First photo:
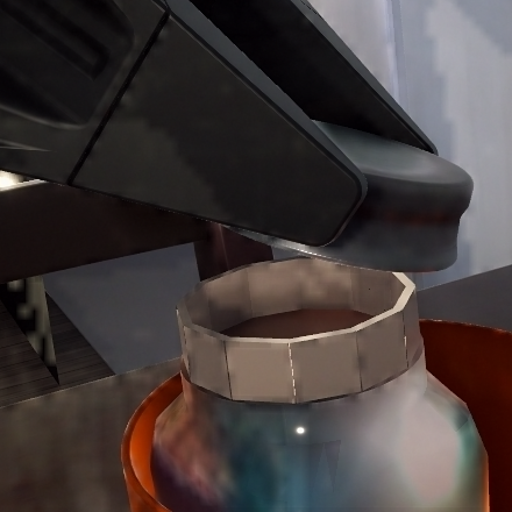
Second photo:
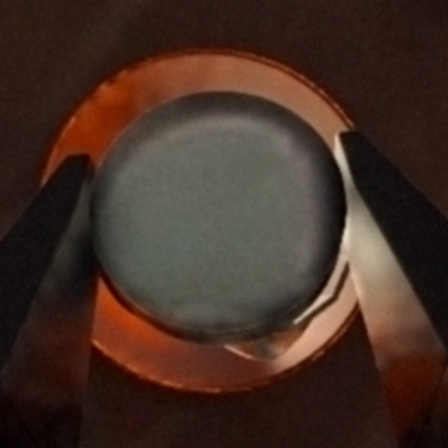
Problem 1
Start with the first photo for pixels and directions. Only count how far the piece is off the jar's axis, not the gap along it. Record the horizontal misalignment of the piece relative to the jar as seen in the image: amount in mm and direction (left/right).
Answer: 5.4 mm right

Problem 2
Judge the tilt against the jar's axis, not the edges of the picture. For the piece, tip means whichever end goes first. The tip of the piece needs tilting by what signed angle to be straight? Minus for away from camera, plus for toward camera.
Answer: -3°

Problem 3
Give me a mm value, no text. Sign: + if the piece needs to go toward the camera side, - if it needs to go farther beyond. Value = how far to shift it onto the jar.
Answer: 7.9

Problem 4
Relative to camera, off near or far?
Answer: Far

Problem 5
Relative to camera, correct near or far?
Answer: Near

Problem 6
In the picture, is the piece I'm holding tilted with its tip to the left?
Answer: Yes

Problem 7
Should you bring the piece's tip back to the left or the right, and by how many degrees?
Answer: The right, 19°

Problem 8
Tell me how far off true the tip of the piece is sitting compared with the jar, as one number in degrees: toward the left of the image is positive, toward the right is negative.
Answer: 19°
